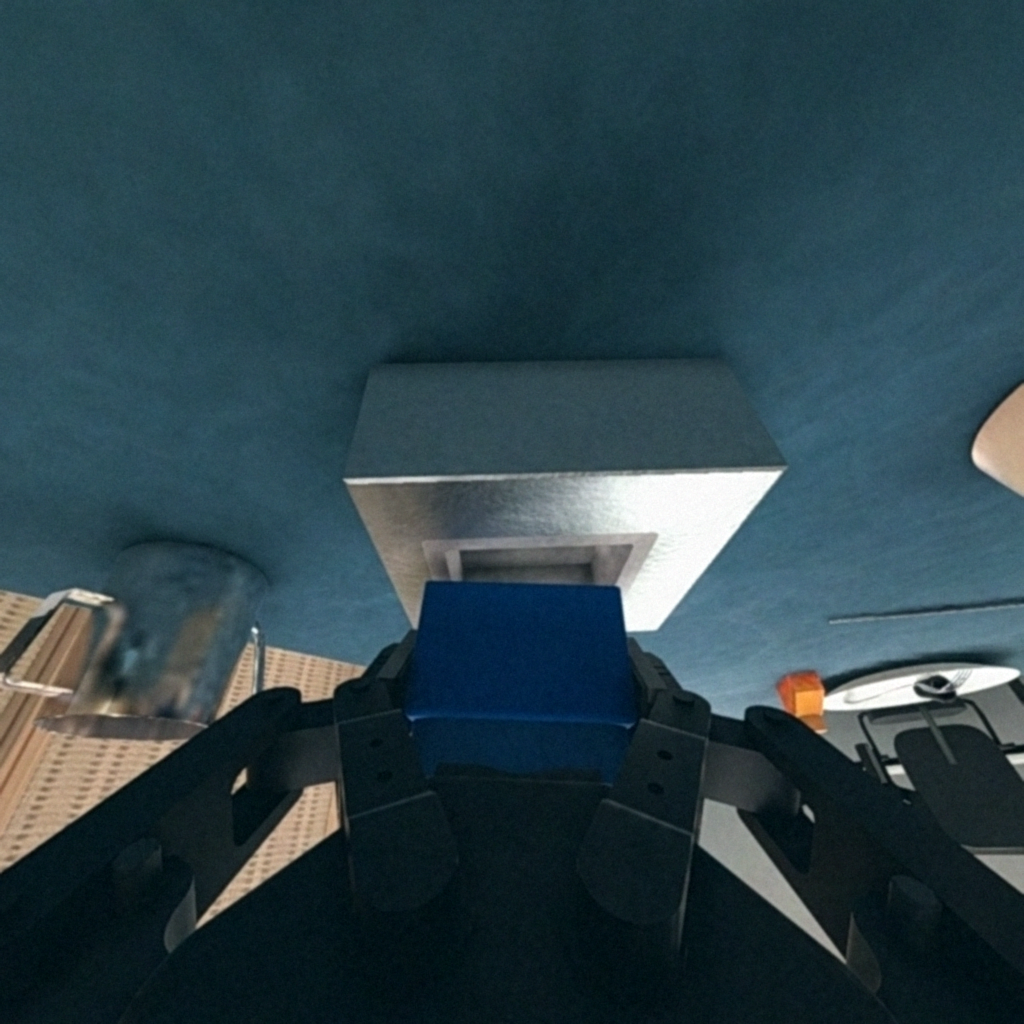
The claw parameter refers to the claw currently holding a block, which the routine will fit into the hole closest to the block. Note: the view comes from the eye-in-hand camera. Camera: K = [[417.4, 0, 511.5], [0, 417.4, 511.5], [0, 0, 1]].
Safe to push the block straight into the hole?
Not yet. Tilt the block's tail end 5° to the right, pivoting on its leading end. Move the block 6.3 mm to the right and 0.6 mm toward the viewer. Then push it straight in.
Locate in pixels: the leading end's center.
[521, 619]
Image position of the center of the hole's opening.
[535, 589]
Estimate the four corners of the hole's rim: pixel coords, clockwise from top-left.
[444, 550], [635, 543], [600, 617], [460, 623]
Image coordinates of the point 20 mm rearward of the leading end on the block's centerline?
[519, 674]
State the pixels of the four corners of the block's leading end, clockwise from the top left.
[424, 579], [621, 585], [591, 648], [448, 644]
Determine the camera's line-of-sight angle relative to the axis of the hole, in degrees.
64
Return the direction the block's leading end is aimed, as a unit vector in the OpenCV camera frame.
[0.03, -0.81, 0.58]
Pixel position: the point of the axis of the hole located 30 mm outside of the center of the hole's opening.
[542, 667]
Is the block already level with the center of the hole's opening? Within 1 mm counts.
No
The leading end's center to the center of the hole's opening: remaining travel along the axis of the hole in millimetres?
11.7 mm
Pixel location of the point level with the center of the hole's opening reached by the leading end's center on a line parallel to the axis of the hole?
[519, 591]
